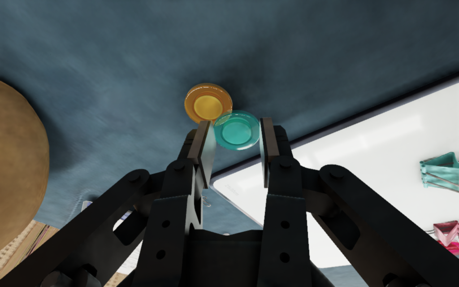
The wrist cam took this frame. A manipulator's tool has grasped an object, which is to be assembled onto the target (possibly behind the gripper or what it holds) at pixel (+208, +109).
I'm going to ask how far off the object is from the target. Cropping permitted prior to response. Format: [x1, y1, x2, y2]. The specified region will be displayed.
[140, 40, 320, 220]
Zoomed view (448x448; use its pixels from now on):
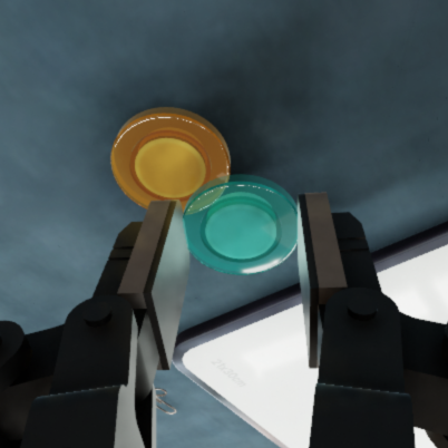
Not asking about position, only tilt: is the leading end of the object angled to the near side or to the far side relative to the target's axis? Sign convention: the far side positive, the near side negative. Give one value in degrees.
1
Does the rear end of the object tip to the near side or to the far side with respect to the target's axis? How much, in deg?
1° to the near side
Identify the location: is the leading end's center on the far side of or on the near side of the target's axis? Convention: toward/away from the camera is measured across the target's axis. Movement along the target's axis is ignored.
Far side
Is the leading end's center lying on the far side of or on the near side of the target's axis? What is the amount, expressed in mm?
9.4 mm to the far side
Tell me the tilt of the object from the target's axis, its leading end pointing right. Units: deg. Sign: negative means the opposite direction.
0
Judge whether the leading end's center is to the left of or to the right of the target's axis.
Right
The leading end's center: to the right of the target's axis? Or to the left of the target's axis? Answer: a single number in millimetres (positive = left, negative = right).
-19.6
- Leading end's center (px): (241, 219)
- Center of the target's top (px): (170, 172)
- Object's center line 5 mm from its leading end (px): (240, 232)
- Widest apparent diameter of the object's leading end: 115 px
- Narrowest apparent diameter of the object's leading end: 91 px
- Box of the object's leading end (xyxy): [183, 170, 299, 261]
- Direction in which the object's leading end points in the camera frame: [0.05, -0.68, 0.73]
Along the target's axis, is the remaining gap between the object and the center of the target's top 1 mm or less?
No
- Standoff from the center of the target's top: 4.0 mm
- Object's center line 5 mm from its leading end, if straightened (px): (240, 232)
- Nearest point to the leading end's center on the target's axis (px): (168, 181)
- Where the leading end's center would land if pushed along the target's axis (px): (241, 210)
